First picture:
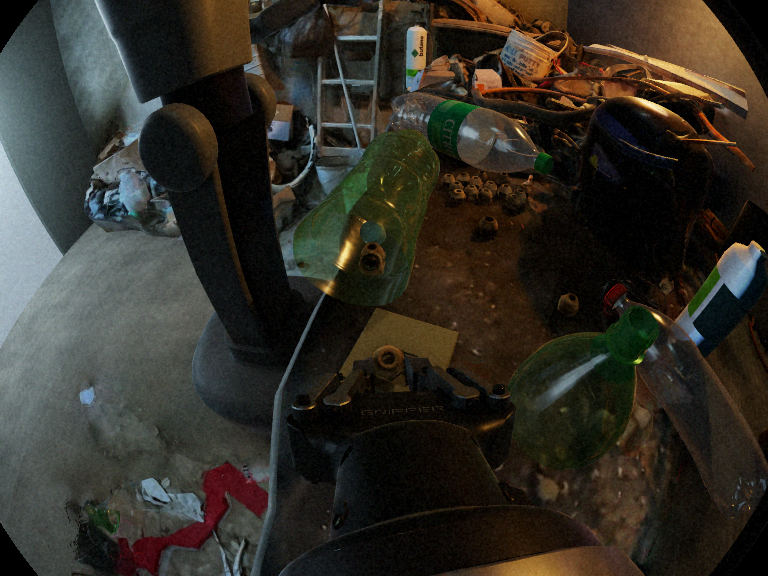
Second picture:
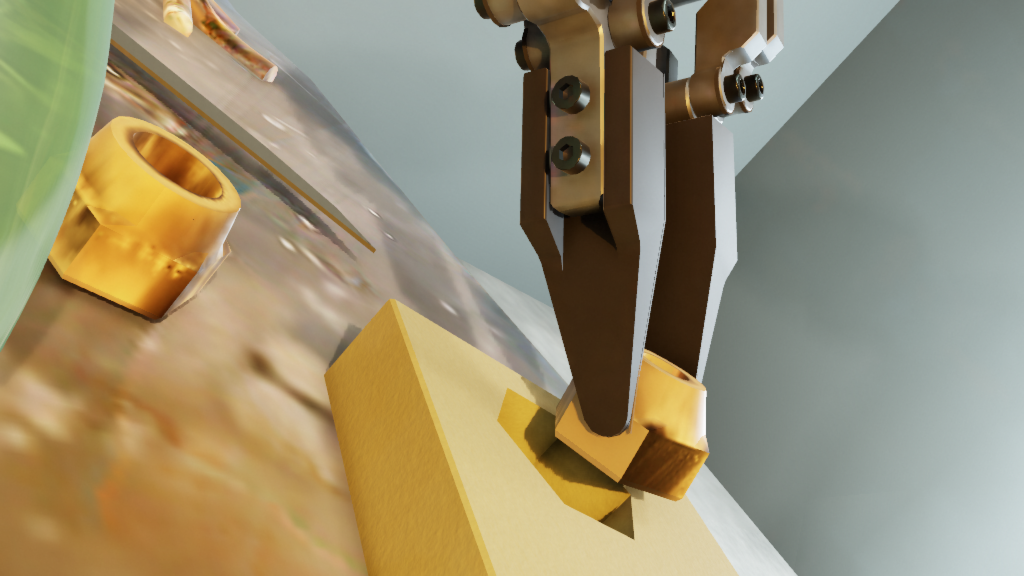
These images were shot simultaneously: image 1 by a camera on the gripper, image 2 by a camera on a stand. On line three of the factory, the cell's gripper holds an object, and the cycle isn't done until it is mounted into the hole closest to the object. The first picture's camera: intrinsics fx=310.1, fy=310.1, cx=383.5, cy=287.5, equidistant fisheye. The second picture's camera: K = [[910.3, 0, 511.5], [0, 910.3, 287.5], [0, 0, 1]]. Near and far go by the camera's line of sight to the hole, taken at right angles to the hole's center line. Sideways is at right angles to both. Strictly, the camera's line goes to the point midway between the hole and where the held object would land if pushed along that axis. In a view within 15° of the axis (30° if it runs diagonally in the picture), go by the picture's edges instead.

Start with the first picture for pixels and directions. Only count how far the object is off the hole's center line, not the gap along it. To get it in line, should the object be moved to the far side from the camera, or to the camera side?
To the camera side, 2 mm.
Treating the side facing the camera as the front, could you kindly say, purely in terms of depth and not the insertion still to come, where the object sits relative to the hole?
Behind it
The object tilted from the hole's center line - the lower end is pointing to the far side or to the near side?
far side
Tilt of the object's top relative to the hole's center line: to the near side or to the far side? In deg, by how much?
12.9 degrees to the near side
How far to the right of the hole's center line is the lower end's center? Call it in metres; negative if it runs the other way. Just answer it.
-0.010
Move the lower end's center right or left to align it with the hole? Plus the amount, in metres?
0.010 m right
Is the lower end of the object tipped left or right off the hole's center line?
left
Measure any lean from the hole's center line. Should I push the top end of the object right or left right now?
Left
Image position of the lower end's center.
(387,365)
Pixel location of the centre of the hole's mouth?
(401,368)
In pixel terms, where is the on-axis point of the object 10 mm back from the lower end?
(388,361)
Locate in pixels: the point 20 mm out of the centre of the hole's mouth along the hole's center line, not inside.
(401,355)
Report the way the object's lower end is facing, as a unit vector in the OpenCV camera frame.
[-0.02, 0.50, 0.86]
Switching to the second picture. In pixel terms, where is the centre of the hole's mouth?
(567,459)
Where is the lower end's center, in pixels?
(613,456)
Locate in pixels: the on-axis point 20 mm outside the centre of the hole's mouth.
(650,374)
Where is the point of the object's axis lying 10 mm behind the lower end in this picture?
(641,407)
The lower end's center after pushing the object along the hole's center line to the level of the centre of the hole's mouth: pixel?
(600,469)
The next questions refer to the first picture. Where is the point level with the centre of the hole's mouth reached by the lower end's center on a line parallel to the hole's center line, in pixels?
(388,367)
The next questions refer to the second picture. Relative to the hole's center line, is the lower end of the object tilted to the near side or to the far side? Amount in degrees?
0.8 degrees to the near side
